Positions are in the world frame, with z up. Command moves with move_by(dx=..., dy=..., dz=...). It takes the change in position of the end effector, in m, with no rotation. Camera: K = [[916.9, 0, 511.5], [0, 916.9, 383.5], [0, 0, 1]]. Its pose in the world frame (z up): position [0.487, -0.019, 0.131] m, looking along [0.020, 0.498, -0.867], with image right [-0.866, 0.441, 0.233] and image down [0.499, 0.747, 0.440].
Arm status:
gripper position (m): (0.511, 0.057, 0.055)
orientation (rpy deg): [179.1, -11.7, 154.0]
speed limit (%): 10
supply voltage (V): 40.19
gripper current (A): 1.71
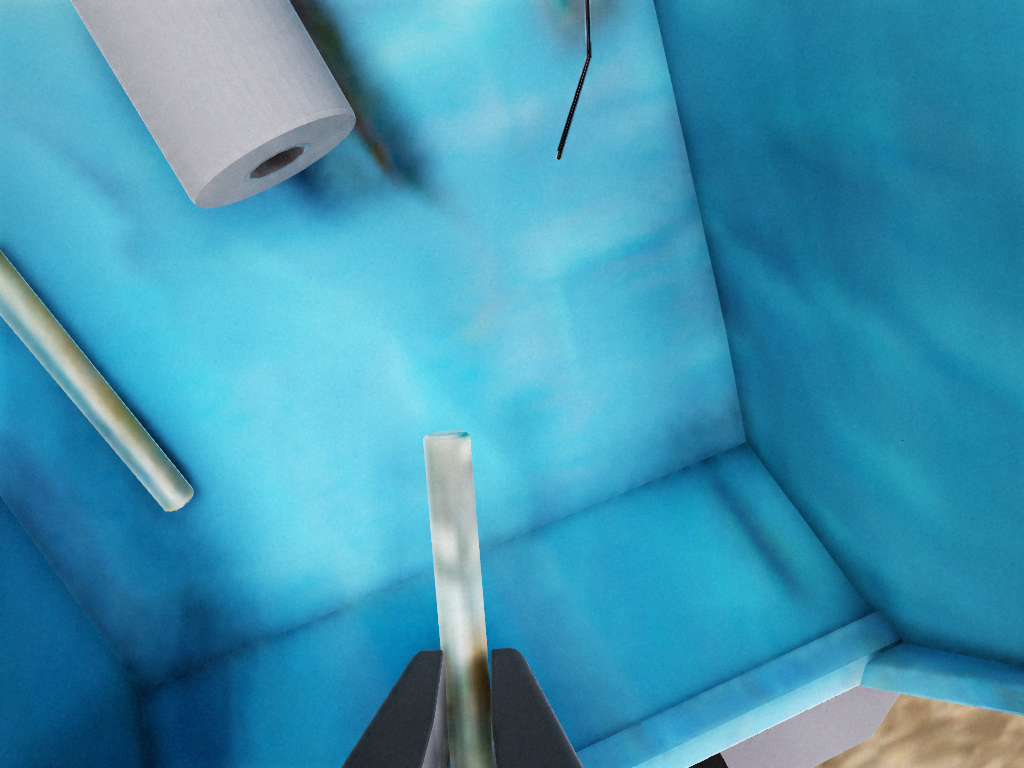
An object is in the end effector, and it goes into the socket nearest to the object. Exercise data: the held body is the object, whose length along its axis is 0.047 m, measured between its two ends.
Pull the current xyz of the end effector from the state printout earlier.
(0.511, 0.057, 0.055)
